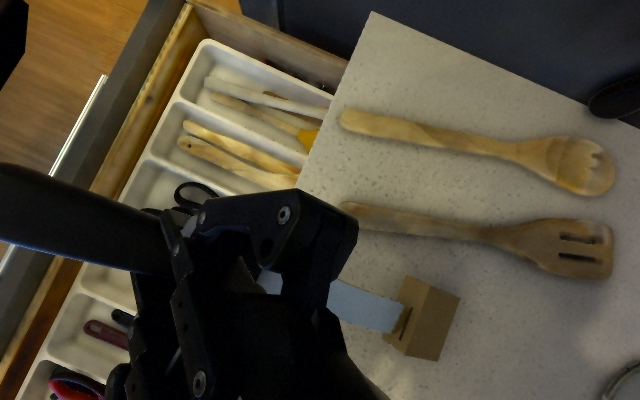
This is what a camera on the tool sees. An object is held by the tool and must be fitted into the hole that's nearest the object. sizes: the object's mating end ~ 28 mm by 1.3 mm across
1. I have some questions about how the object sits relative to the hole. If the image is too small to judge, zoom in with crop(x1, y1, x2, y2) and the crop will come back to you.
crop(310, 250, 420, 360)
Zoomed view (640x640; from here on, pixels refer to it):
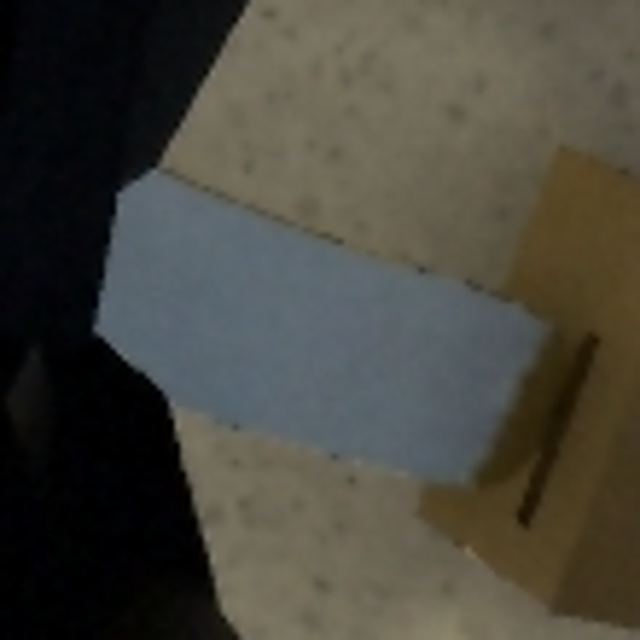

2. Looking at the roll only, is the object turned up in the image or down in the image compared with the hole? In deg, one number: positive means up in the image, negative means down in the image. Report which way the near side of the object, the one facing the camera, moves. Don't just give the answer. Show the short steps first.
Across its leading end, its midline runs from (540, 455) to (575, 376)
Matched to the hole, that would run from (542, 456) to (573, 374)
So it's rolled about 3° down in the image
So: -3

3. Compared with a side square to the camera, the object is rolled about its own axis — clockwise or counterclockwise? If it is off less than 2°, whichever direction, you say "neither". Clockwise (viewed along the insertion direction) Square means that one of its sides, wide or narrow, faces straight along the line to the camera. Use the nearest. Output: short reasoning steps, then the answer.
Across its leading end, its midline runs from (540, 455) to (575, 376)
Square to the camera, that would run from (549, 460) to (566, 371)
So it's rolled about 16° clockwise
So: Clockwise

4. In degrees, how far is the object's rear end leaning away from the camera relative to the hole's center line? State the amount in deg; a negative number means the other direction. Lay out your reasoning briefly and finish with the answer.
If it were straight, the object would be seen about 37° from end-on
It's seen about 37° from end-on
Its rear end leans 37 - 37 = 0°
So: 0

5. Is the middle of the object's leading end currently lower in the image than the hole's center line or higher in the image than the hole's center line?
Higher

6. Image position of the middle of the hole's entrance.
(557, 428)

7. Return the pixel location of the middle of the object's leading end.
(558, 415)

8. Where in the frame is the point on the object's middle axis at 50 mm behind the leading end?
(323, 347)

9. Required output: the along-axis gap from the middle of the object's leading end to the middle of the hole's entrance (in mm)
0.2 mm

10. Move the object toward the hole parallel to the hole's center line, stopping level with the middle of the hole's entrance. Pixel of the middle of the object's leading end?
(559, 416)
